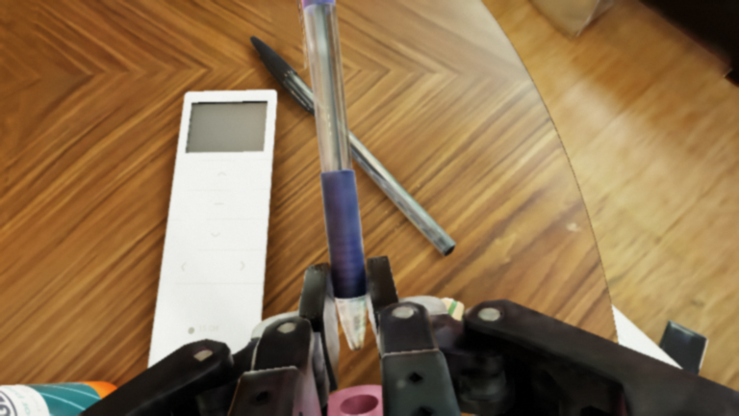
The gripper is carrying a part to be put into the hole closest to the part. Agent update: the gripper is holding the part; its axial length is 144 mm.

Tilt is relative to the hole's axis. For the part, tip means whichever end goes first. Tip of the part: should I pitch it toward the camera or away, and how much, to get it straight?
Toward, 4.8°
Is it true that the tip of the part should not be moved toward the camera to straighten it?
No
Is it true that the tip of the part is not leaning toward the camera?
Yes
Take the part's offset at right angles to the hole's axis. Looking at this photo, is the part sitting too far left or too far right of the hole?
It's sitting too far right.
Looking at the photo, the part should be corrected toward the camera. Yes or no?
Yes
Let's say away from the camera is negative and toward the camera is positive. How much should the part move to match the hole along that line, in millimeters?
+4.9 mm
